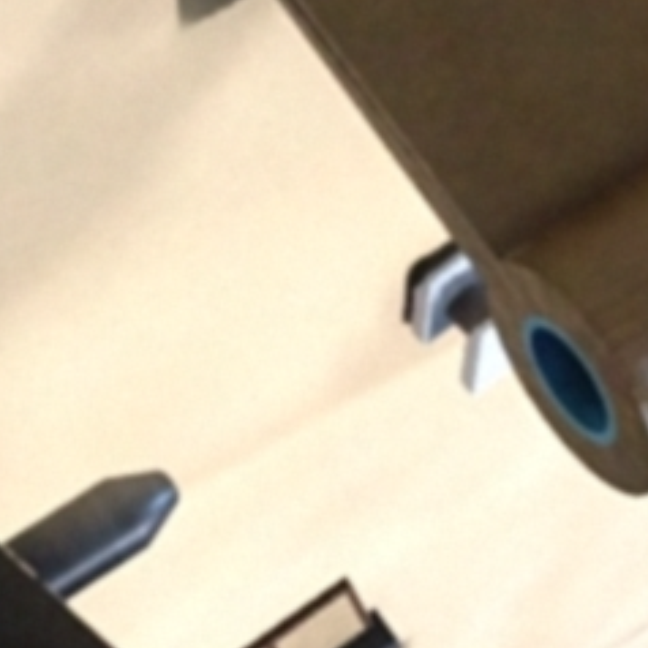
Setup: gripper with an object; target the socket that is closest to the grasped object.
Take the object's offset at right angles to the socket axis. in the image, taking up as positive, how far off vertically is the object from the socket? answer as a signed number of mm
+9.2 mm
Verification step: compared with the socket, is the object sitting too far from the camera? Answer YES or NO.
NO
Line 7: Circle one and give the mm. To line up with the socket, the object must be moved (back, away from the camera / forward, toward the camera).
Back, away from the camera, 5.7 mm
